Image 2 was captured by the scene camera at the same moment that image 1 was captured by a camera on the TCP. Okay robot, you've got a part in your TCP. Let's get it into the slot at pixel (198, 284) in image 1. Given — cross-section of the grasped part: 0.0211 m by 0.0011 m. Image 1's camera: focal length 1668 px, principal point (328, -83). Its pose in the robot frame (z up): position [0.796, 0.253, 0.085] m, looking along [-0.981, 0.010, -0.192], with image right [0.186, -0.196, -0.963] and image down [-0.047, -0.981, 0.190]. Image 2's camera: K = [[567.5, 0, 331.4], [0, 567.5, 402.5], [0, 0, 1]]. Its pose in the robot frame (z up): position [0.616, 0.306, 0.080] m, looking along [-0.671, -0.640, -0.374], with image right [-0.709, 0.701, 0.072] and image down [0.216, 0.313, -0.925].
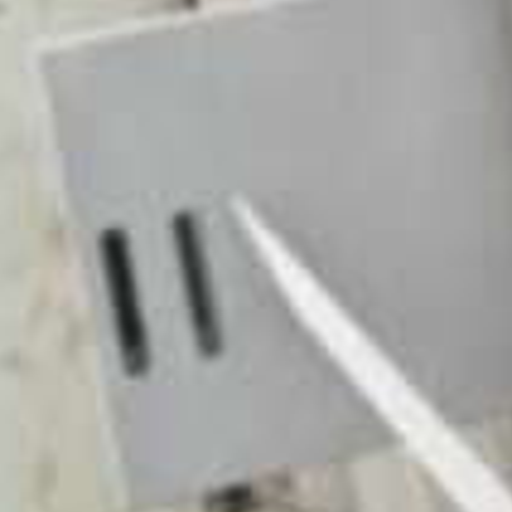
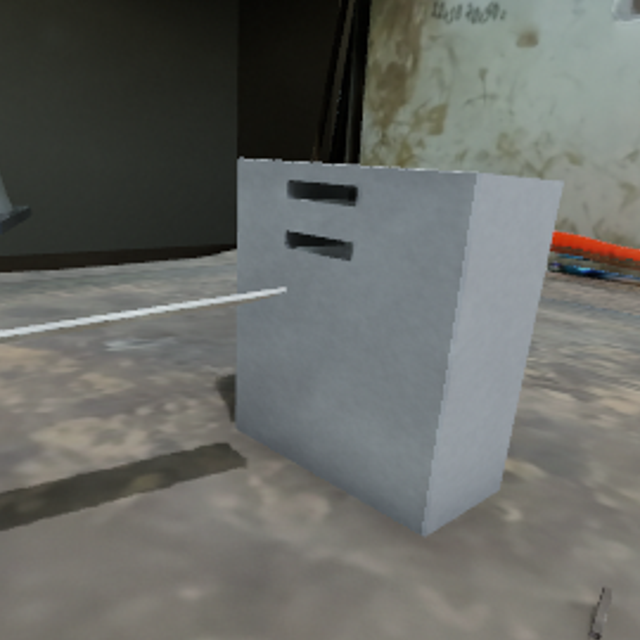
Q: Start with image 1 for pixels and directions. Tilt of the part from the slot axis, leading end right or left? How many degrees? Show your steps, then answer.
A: Leading end at (267, 253)
50 mm back along its center line: (371, 371)
If it were straight, that would be at (326, 313)
The difference has a component of 46.3 px right
At about 7.72 px/mm, that's 46.3 / 7.72 = 6.0 mm
Its rear end leans asin(6.0 / 50) = 7° that way, so its leading end points left
Answer: 7 deg left
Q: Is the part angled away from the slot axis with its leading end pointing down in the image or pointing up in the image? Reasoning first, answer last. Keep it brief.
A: Leading end at (267, 253)
50 mm back along its center line: (371, 371)
If it were straight, that would be at (326, 313)
The difference has a component of 61.7 px down in the image
At about 8.03 px/mm, that's 61.7 / 8.03 = 7.7 mm
Its rear end leans asin(7.7 / 50) = 9° that way, so its leading end points up in the image
Answer: up
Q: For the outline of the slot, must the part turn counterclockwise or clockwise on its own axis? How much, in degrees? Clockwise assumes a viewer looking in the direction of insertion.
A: 19 deg clockwise
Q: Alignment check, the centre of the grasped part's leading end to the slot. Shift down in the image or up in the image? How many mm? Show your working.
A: Leading end at (267, 253), slot at (198, 284)
Gap along the axis ≈ 21.0 mm
Pushed straight in, it lands at (248, 235)
Its miss has a component of 47.5 px up in the image
Scale that way ≈ 6.07 px/mm
Offset = 47.5 / 6.07 = 7.8 mm
Answer: 7.8 mm down
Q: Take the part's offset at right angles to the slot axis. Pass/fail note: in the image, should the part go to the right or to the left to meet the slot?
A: To the left
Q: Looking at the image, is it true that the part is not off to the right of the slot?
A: No
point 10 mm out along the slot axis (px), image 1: (205, 294)
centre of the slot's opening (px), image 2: (317, 245)
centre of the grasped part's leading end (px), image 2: (264, 296)
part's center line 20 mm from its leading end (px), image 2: (179, 309)
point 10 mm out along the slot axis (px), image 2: (286, 246)
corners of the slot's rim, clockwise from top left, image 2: (285, 230), (353, 242), (351, 261), (285, 247)
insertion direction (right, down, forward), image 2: [0.71, -0.22, 0.67]
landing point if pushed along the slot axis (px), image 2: (331, 288)
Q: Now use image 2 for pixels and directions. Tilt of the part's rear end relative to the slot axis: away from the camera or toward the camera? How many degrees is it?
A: 11 deg away
